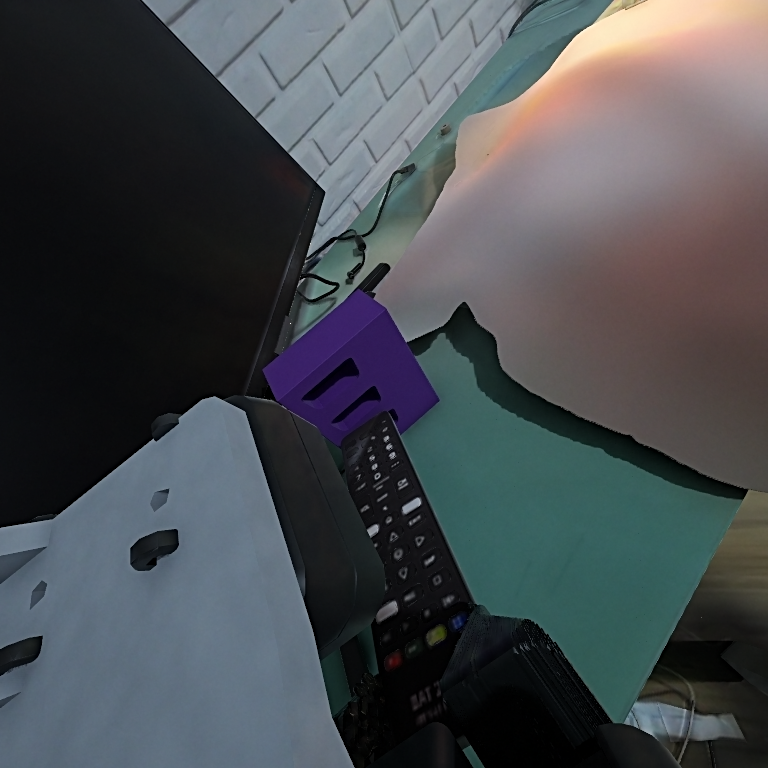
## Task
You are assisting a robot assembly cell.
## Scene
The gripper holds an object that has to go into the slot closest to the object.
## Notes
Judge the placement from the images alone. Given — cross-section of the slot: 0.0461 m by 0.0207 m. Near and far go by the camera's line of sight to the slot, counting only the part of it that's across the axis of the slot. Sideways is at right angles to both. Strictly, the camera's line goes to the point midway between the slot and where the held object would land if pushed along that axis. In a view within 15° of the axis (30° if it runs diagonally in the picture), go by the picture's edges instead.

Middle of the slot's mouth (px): (357, 410)
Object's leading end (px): (368, 430)
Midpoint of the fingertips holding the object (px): (437, 657)
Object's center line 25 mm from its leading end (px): (374, 450)
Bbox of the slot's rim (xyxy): [331, 386, 380, 430]
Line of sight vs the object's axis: 37 deg
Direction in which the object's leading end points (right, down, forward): [-0.22, -0.45, 0.86]
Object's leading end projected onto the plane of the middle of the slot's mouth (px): (360, 419)
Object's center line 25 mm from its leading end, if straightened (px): (384, 451)
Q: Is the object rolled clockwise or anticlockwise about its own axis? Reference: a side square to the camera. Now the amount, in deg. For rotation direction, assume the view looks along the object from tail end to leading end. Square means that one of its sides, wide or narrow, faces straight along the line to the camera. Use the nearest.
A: 20 deg anticlockwise
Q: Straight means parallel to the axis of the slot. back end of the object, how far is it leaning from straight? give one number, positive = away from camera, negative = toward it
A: -15°
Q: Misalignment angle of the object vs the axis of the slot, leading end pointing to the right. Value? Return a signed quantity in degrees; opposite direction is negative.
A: 11
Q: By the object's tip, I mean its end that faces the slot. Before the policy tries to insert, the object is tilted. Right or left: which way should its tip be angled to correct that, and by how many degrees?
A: Left, 11 degrees
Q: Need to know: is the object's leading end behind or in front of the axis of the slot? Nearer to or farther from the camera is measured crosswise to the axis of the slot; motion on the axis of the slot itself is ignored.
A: Behind
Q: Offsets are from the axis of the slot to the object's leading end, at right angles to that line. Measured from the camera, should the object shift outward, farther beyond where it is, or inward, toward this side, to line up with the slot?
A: Inward
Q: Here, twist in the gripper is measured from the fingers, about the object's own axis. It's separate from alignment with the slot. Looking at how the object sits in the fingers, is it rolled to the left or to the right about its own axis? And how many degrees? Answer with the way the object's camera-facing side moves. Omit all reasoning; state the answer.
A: 1 deg right
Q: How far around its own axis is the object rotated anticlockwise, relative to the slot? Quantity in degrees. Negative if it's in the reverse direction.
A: 0
